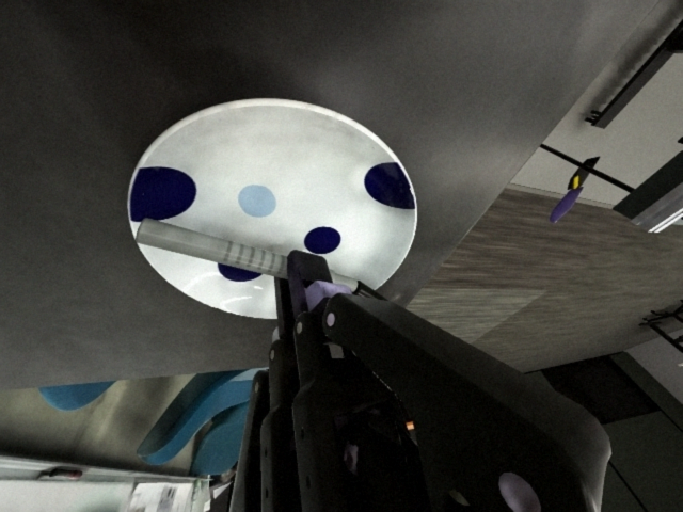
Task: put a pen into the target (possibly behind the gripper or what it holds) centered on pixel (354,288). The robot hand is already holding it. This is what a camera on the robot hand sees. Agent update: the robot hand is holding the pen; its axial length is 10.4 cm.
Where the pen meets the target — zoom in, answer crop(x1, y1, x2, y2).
crop(280, 210, 390, 320)
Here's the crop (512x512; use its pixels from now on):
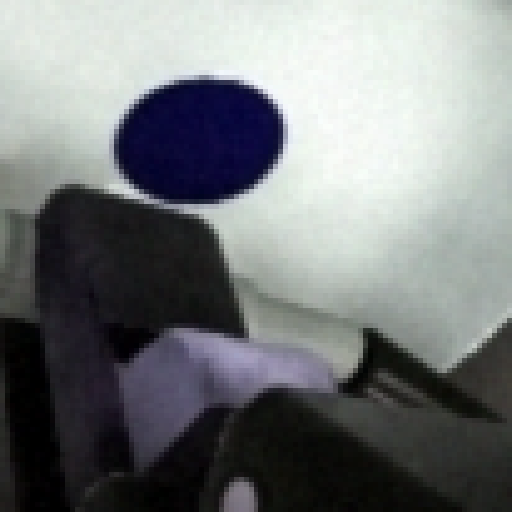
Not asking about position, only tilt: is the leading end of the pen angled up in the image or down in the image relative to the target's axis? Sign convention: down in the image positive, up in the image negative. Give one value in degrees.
-15
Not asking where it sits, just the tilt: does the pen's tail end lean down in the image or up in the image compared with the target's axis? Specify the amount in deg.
15 degrees down
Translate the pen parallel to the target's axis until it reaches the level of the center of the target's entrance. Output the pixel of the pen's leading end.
(375, 371)
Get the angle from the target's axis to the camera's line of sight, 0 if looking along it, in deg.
54
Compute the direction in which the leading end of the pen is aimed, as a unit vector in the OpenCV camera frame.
[0.79, 0.27, 0.55]
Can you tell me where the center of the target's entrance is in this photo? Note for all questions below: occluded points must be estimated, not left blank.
(351, 364)
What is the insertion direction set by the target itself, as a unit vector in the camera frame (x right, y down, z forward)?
[0.71, 0.52, 0.47]
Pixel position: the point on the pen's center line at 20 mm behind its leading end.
(221, 317)
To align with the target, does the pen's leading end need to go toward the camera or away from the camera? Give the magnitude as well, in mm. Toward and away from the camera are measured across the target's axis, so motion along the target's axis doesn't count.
5.8 mm away
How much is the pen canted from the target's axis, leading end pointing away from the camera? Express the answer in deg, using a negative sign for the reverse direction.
5
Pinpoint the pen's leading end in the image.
(342, 349)
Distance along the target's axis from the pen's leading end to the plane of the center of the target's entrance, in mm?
6.7 mm
